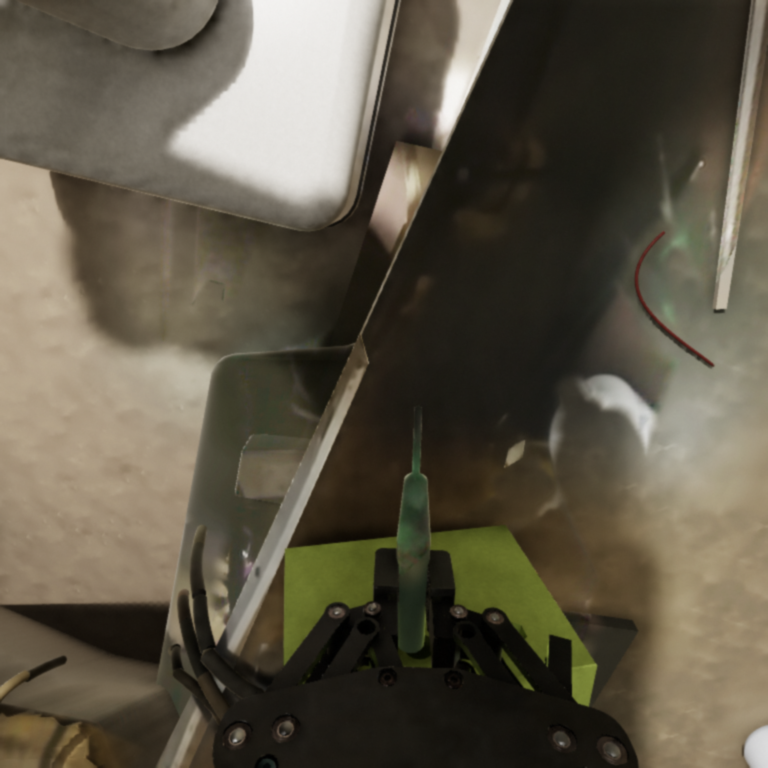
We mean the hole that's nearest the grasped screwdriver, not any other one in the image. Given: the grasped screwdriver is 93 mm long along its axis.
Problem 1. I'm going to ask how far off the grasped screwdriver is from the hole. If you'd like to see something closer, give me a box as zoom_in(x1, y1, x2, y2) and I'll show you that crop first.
zoom_in(310, 540, 510, 740)
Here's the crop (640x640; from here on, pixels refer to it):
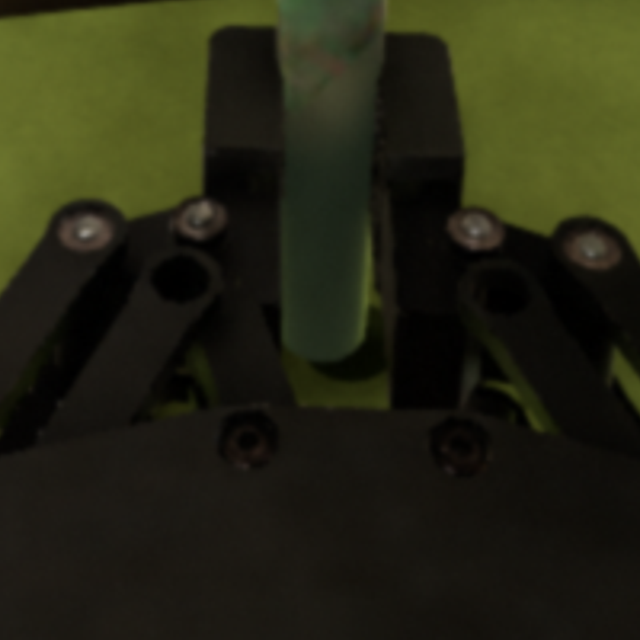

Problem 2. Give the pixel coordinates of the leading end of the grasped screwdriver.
(320, 331)

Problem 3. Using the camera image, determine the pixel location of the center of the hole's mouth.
(347, 338)

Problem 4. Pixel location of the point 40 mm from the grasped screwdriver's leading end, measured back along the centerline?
(330, 39)

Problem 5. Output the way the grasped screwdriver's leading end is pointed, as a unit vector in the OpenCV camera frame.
[-0.01, 0.94, 0.35]

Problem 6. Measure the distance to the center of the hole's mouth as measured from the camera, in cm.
21.2 cm

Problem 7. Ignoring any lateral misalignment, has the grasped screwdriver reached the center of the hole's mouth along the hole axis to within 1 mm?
no

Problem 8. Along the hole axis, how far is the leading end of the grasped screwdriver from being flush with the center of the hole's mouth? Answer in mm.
6 mm

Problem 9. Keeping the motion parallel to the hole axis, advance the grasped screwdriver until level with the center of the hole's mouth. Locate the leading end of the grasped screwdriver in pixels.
(319, 373)

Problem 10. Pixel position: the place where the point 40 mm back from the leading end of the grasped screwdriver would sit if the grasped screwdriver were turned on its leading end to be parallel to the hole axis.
(329, 39)

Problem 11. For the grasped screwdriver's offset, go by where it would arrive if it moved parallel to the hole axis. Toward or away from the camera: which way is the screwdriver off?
Toward the camera

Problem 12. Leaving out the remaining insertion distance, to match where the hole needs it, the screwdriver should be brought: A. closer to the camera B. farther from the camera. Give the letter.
B

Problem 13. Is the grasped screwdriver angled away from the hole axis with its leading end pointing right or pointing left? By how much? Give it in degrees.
left, 0.2°

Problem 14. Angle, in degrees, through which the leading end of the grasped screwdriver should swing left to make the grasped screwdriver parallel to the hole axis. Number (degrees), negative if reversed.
-0.2

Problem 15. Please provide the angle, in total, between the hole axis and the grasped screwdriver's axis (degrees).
0.2°
